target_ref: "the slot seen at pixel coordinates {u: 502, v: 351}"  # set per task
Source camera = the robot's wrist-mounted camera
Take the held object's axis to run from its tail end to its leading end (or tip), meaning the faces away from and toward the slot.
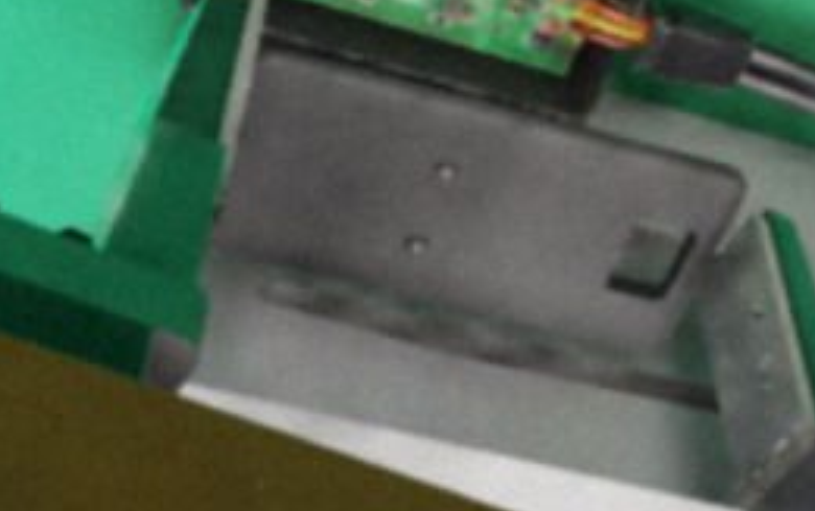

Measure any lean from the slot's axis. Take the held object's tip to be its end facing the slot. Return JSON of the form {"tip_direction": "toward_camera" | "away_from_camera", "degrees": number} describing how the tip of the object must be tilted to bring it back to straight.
{"tip_direction": "away_from_camera", "degrees": 3}
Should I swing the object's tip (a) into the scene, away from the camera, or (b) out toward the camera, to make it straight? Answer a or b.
a
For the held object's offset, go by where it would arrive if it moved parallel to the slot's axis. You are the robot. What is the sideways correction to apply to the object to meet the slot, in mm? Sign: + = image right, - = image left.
+12.1 mm
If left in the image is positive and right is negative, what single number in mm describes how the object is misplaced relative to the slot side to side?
+12.1 mm
